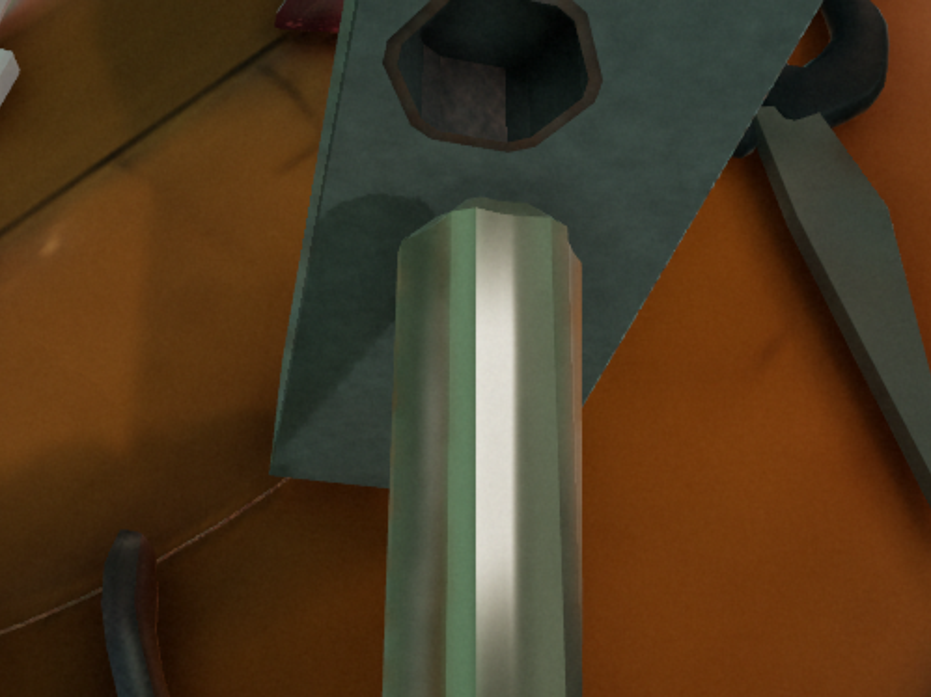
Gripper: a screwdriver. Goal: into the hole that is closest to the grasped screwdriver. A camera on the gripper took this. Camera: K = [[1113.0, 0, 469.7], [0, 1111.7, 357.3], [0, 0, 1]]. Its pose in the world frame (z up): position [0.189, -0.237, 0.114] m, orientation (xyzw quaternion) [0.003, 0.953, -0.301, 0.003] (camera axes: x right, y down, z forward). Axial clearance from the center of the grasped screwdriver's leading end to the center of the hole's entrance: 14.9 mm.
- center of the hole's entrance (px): (494, 72)
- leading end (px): (491, 227)
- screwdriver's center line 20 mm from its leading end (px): (491, 442)
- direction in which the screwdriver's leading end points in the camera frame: [0.01, -0.90, 0.43]
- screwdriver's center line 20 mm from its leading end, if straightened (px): (494, 423)
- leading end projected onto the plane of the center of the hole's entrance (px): (488, 109)

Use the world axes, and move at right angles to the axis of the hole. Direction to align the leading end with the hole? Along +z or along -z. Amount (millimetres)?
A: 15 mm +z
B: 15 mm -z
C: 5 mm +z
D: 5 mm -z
C

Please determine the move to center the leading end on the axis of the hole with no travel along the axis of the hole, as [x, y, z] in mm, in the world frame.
[-0.5, 0.0, 4.6]

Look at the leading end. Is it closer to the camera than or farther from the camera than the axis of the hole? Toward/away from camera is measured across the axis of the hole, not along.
farther

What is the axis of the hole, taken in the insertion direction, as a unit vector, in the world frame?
[0.00, -1.00, 0.00]

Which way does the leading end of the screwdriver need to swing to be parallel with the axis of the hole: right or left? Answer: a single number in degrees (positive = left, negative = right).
1

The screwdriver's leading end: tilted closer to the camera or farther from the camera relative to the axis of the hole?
closer

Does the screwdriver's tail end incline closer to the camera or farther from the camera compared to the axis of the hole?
farther
